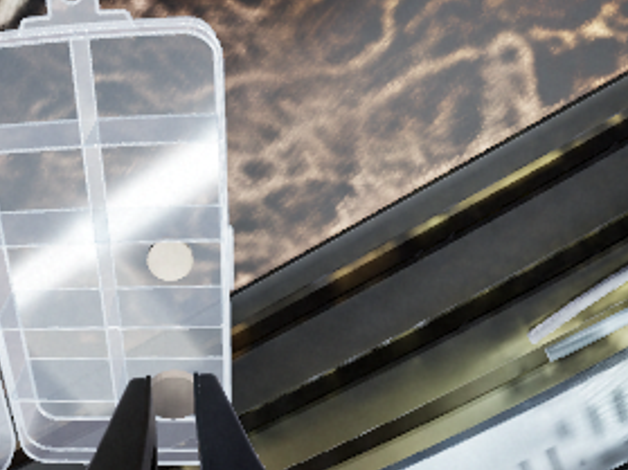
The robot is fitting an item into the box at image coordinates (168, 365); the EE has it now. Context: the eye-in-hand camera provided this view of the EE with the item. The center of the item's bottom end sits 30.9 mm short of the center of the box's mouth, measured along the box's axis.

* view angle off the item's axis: 40 degrees
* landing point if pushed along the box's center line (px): [180, 308]
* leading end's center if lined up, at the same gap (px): [159, 447]
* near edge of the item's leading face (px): [175, 365]
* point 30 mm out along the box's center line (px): [160, 444]
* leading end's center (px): [173, 387]
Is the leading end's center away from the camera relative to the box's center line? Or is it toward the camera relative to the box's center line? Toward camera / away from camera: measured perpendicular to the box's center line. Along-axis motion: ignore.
toward
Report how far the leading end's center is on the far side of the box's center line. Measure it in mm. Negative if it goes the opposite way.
-18.4
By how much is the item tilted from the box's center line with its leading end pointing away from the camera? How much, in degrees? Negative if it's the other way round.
0
